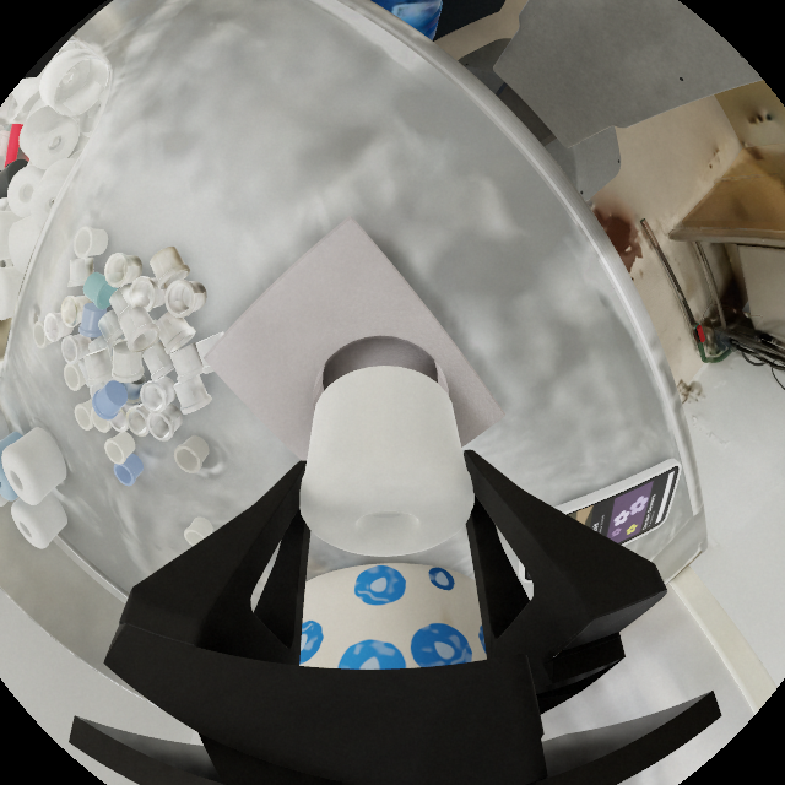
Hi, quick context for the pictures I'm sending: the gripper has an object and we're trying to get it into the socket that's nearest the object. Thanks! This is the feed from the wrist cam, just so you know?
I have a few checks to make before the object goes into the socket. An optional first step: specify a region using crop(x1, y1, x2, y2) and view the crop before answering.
crop(220, 200, 590, 570)
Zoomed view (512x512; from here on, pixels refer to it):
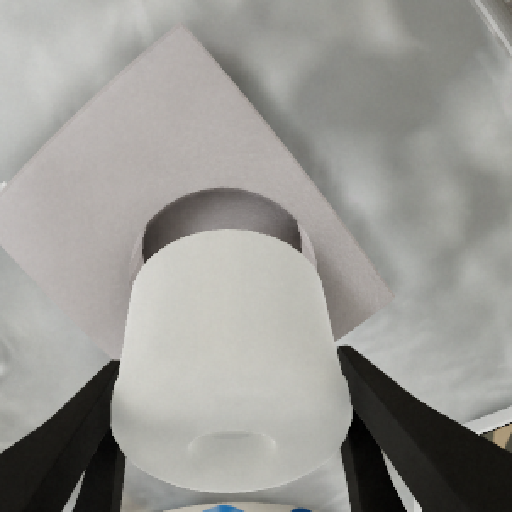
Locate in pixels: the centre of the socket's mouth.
(223, 281)
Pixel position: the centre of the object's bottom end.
(227, 309)
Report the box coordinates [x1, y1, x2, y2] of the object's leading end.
[131, 228, 323, 369]
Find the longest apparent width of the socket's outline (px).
188 px
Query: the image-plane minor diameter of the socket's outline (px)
174 px
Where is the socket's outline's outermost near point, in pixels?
(219, 187)
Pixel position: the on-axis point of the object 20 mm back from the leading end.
(229, 361)
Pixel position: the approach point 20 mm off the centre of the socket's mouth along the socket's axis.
(224, 310)
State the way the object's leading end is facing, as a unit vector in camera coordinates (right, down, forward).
[-0.04, -0.63, 0.78]
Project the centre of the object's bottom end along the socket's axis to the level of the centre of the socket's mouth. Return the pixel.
(226, 295)
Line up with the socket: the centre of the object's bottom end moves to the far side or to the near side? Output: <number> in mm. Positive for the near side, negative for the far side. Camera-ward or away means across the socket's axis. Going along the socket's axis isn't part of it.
4.8
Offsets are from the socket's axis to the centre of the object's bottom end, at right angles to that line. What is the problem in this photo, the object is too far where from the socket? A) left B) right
B
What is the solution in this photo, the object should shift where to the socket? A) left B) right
A
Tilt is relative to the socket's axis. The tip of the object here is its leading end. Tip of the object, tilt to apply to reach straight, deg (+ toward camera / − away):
-18°
